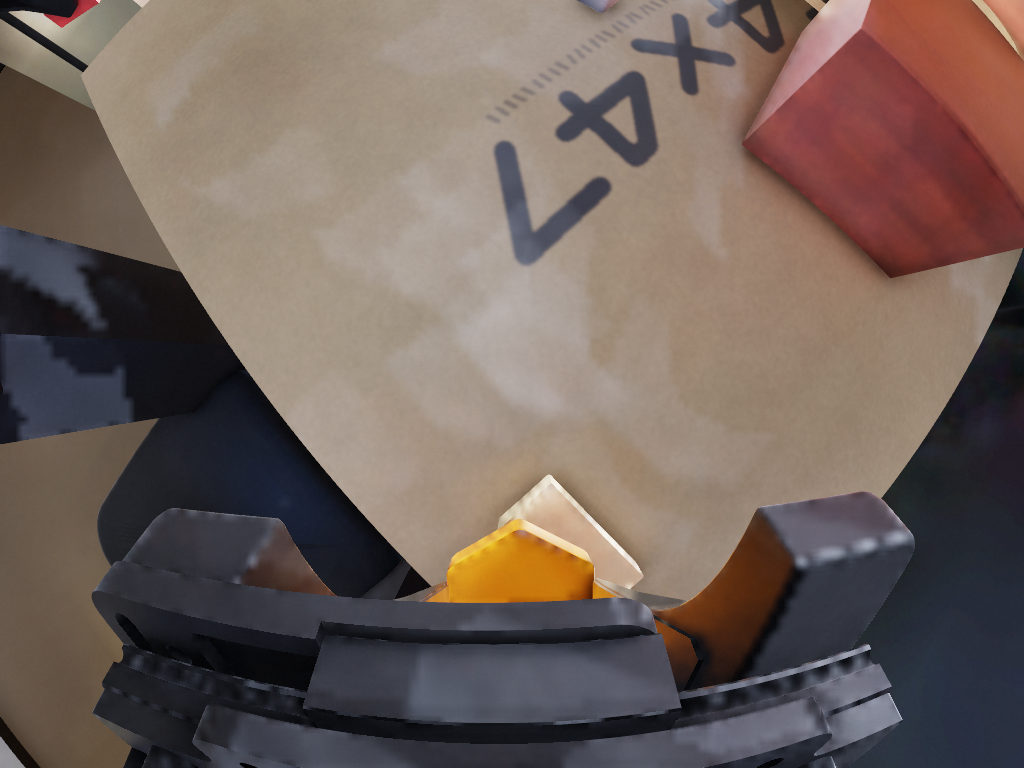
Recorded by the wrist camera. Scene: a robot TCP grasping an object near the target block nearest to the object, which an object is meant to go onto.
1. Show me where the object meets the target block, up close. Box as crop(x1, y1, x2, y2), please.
crop(380, 320, 760, 700)
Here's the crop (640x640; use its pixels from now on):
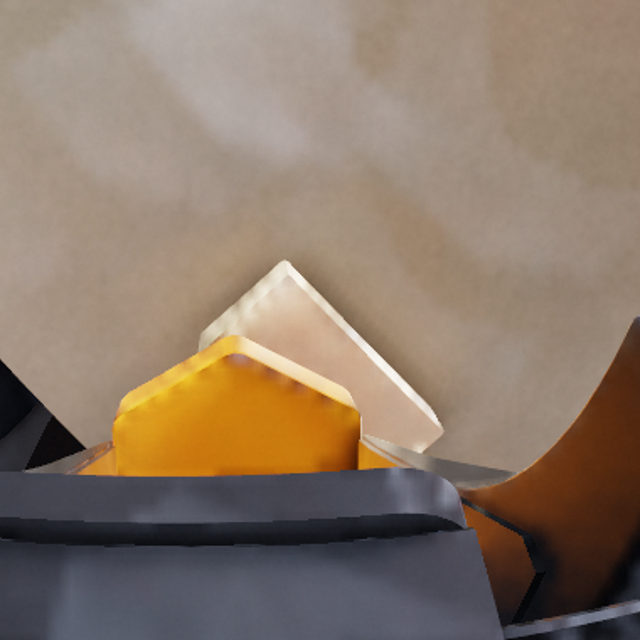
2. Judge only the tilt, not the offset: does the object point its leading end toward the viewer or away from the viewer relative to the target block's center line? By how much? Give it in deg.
Away, 5 degrees
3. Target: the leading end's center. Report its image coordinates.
(237, 455)
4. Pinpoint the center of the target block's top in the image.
(325, 397)
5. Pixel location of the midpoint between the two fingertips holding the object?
(231, 456)
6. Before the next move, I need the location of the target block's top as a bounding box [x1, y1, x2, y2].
[194, 271, 447, 507]
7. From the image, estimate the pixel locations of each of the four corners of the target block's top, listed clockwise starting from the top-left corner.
(194, 354), (288, 271), (447, 432), (357, 507)
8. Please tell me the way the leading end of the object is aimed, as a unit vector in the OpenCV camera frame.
[0.00, 0.06, 1.00]
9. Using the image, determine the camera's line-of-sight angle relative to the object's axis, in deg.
22 degrees
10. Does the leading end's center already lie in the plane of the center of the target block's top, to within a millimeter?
No
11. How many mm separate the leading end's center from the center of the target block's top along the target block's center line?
22.7 mm
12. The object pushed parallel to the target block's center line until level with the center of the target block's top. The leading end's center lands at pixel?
(236, 412)
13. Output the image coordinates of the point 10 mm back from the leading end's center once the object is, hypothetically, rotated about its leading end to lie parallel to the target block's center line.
(237, 478)
